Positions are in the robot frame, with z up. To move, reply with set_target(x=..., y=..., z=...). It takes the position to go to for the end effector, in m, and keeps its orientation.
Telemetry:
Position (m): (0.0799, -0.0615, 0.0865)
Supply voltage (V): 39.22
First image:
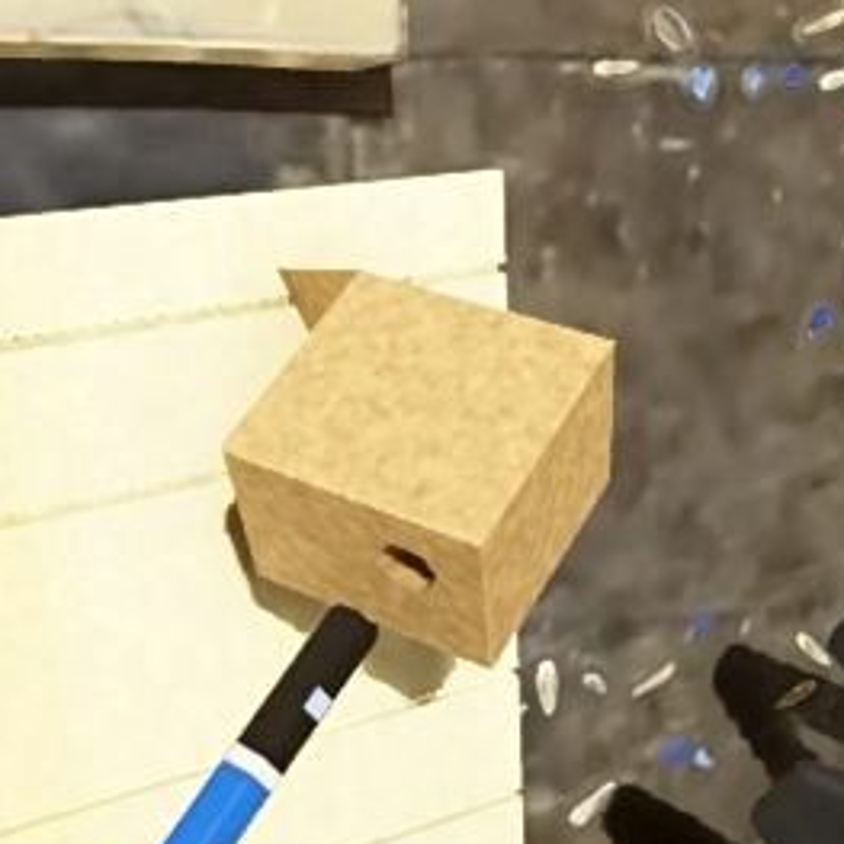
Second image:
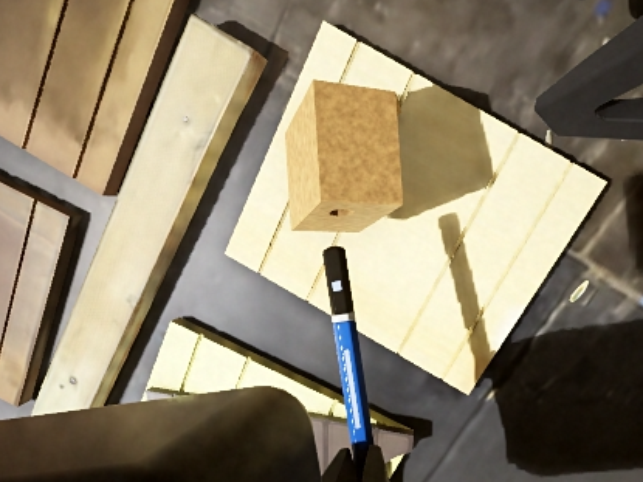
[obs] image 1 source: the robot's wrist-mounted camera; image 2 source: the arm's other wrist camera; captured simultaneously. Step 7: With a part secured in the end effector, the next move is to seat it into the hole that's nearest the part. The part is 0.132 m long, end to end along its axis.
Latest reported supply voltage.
39.22 V
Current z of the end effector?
0.0865
